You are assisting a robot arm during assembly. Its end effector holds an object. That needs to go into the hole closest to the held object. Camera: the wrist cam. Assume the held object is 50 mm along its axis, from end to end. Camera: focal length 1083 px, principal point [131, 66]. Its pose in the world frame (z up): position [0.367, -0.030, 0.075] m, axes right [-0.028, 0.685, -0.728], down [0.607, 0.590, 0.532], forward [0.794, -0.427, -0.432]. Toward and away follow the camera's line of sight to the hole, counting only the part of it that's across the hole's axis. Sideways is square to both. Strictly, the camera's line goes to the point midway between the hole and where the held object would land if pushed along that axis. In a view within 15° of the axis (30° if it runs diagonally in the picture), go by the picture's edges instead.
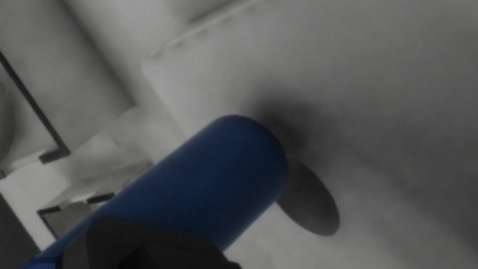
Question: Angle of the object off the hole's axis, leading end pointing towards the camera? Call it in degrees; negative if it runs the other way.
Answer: -27

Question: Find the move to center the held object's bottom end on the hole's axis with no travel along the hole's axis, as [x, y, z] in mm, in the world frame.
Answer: [9.4, 7.4, 0.0]

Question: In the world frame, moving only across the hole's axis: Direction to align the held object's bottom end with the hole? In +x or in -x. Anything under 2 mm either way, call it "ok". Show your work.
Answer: Move down in the image ≈ 9.9 mm, along [0.31, 0.95, 0.00]
Move away from the camera ≈ 6.6 mm, along [0.95, -0.31, 0.00]
x: 9.9 × 0.31 + 6.6 × 0.95 = 9.3 mm
So: +x

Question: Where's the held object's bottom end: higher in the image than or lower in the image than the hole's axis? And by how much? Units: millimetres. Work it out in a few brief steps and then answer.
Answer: Leading end at [243, 160], hole at [299, 194]
Gap along the axis ≈ 7.1 mm
Pushed straight in, it lands at [273, 135]
Its miss has a component of 61.4 px up in the image
Scale that way ≈ 6.17 px/mm
Offset = 61.4 / 6.17 = 10.0 mm
So: 10.0 mm higher

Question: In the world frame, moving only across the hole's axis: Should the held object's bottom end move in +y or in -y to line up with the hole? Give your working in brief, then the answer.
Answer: Move down in the image ≈ 9.9 mm, along [0.31, 0.95, 0.00]
Move away from the camera ≈ 6.6 mm, along [0.95, -0.31, 0.00]
y: 9.9 × 0.95 + 6.6 × -0.31 = 7.4 mm
So: +y

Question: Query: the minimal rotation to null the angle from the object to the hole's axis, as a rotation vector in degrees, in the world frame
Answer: [10, 25, 0]

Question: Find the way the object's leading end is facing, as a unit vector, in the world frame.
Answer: [0.43, -0.17, -0.89]

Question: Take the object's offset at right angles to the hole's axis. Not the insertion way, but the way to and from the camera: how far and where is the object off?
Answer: 6.6 mm too close to the camera

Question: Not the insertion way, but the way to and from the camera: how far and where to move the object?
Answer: 6.6 mm farther from the camera

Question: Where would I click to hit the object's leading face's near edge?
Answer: [274, 132]

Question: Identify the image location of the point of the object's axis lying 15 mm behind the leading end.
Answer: [199, 199]

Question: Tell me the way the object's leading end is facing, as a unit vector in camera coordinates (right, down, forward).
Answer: [0.52, -0.31, 0.80]
